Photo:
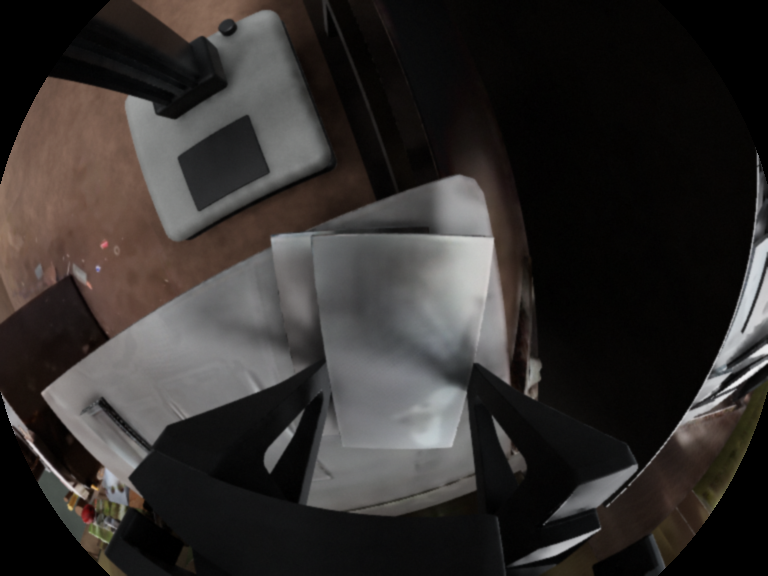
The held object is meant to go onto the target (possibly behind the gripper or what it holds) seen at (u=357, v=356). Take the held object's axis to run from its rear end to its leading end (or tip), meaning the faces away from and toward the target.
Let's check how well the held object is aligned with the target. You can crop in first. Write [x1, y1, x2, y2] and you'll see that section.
[150, 120, 600, 570]
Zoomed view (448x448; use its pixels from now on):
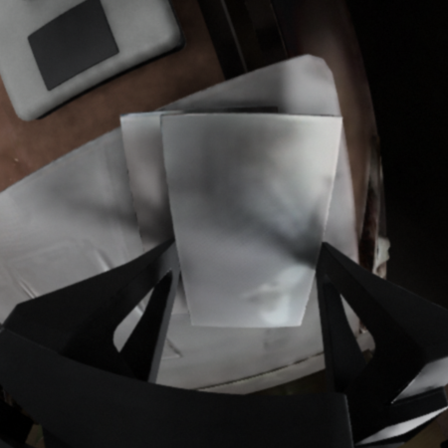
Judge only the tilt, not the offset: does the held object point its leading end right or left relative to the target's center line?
Right
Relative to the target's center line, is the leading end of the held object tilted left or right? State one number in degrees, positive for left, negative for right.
-10
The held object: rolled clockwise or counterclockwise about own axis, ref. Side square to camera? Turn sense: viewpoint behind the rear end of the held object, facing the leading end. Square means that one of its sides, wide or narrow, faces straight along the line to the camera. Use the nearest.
Clockwise
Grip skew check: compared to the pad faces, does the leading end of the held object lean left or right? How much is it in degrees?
Can't tell exactly from this view: probably between 32° left and 4° right. I'd look again from closer, or from another side.
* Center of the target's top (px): [206, 235]
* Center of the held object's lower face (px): [249, 249]
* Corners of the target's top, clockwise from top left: [118, 114], [278, 105], [264, 305], [161, 314]
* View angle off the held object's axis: 41°
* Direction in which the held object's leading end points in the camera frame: [0.03, -0.41, 0.91]
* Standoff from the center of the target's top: 13.1 mm
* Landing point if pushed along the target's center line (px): [243, 231]
